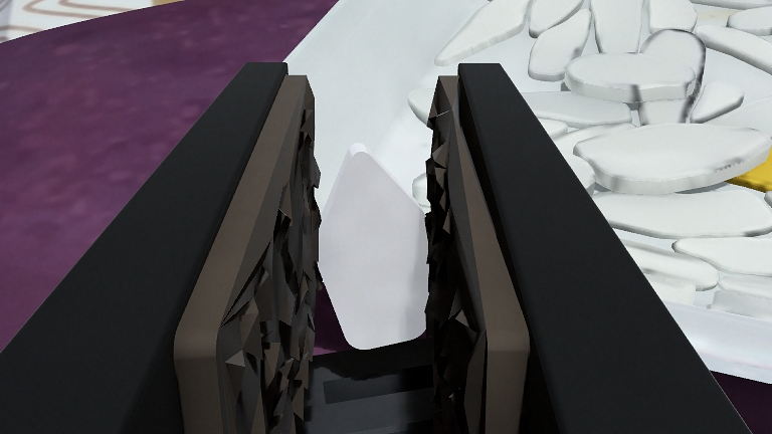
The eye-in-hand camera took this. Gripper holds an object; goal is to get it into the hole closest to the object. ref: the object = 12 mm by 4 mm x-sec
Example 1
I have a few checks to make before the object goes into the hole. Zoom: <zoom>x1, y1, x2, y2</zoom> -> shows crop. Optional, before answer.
<zoom>80, 24, 490, 434</zoom>
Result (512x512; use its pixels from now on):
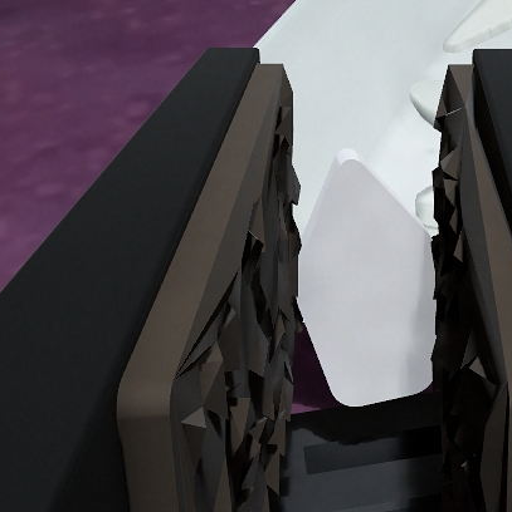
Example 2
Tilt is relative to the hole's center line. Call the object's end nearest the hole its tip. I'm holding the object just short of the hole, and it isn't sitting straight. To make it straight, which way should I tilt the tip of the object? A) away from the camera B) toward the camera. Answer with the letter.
B
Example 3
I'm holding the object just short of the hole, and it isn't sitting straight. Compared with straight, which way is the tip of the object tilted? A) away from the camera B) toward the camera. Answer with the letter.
A
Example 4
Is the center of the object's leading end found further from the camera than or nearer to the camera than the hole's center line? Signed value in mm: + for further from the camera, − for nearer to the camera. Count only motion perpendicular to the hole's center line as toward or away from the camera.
+0.5
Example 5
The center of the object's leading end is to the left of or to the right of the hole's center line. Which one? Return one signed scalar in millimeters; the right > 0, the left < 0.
+0.4
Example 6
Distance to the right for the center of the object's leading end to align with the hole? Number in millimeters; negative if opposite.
-0.4
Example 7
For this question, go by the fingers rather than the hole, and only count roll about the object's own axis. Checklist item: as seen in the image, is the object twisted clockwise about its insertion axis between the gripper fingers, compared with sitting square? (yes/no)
No
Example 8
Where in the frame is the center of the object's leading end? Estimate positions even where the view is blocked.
(382, 391)
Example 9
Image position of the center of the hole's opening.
(384, 447)
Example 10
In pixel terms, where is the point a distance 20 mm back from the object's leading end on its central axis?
(353, 168)
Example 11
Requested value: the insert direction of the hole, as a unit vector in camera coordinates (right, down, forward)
[0.12, 0.97, 0.21]
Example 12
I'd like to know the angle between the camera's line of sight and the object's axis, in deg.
63°
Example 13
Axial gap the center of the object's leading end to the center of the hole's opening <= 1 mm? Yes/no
no
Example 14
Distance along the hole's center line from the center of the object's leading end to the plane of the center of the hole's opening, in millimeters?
5.0 mm
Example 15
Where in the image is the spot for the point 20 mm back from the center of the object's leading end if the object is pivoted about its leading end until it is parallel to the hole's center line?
(353, 163)
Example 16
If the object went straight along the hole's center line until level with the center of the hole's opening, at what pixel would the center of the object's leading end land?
(389, 444)
